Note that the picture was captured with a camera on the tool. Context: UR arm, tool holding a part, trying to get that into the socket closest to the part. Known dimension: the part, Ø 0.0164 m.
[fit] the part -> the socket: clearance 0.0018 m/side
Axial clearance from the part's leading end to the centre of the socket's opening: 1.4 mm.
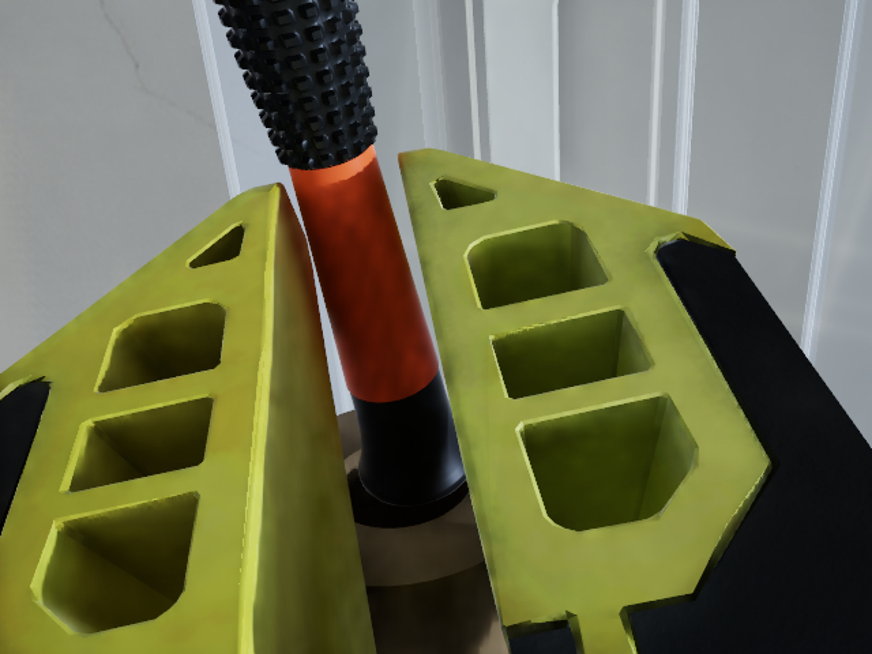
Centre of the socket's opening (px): (400, 479)
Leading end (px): (418, 465)
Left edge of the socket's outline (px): (328, 490)
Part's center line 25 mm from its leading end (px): (377, 320)
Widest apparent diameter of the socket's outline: 146 px
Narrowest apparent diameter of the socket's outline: 89 px
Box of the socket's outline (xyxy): [328, 437, 473, 528]
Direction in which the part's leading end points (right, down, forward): [0.19, 0.80, 0.57]
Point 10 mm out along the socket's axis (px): (391, 419)
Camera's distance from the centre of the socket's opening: 12.9 cm
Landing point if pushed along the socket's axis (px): (419, 473)
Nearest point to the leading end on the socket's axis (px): (399, 471)
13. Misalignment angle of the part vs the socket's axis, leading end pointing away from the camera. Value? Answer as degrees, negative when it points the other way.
6
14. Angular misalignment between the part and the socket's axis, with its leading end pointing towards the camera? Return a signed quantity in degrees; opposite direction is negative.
-6
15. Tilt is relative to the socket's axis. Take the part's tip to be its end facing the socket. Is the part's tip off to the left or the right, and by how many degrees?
The right, 6°
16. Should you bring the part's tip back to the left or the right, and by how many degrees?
The left, 6°
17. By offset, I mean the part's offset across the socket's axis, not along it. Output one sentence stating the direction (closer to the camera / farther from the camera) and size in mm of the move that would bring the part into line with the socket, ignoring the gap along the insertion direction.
Move it 0.7 mm closer to the camera.
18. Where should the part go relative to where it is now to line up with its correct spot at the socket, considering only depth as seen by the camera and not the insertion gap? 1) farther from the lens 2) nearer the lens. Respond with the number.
2
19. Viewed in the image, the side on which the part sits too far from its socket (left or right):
Right
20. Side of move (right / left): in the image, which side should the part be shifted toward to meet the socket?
Left
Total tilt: 9°
